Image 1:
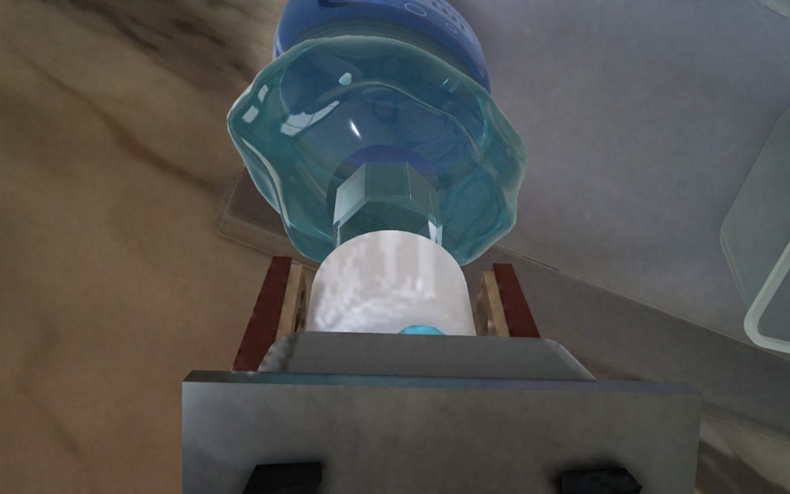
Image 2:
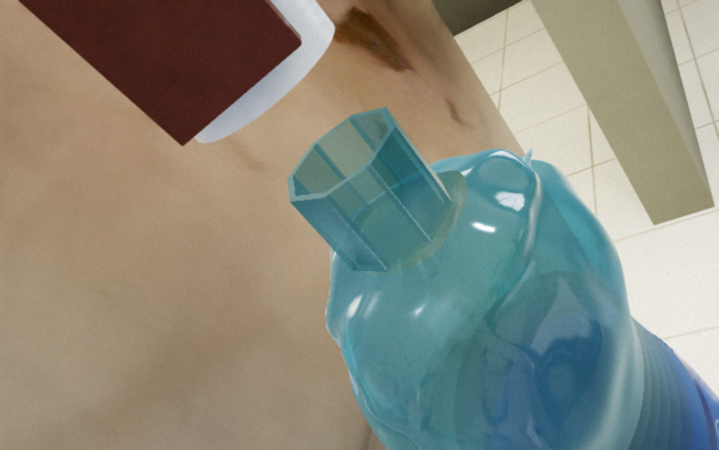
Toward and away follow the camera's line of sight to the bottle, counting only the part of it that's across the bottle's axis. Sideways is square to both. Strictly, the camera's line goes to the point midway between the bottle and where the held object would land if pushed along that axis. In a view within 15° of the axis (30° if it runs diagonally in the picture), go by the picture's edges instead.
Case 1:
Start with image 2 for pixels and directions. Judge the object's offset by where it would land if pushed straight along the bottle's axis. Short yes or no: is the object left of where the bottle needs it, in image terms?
Yes

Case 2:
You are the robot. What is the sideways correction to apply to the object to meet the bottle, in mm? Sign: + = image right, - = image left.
+2.1 mm

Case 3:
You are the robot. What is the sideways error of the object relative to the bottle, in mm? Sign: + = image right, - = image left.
-2.1 mm
